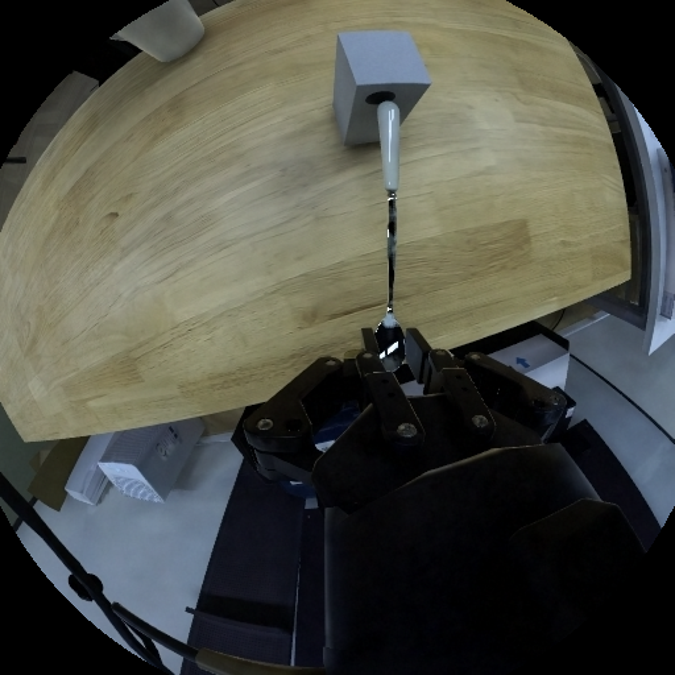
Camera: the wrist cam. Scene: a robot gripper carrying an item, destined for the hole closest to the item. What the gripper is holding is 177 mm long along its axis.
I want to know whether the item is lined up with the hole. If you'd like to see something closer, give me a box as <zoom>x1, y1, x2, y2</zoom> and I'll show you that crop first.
<zoom>310, 40, 450, 180</zoom>
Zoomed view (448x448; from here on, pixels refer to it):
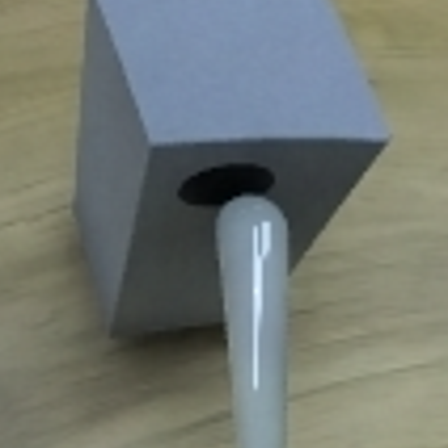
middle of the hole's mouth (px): (226, 186)
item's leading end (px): (250, 197)
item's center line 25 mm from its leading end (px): (256, 304)
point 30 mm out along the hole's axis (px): (266, 313)
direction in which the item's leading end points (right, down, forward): [-0.02, -0.92, -0.40]
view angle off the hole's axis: 62 deg
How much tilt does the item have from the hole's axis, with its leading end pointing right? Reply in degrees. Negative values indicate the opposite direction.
11
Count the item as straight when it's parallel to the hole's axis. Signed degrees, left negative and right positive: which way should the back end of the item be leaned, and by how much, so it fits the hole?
+11°
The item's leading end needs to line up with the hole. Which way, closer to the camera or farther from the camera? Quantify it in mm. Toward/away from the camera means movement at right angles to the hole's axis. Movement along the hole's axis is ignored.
3 mm closer
